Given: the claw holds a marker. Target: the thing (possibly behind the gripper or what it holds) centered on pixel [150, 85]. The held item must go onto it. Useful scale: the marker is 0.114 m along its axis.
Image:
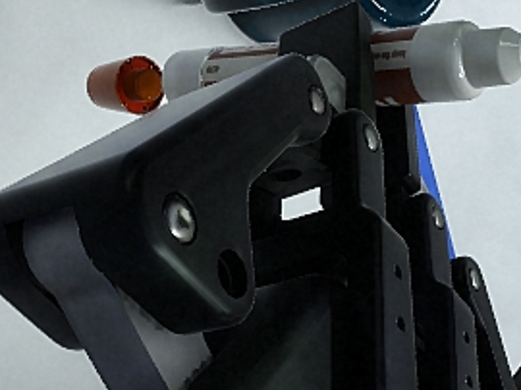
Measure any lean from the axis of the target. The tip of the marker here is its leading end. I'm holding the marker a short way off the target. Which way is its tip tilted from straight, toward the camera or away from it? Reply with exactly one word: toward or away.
toward
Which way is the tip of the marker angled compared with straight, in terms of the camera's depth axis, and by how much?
Toward the camera, 4°
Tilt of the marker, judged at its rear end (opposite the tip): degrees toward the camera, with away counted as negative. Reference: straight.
-4°
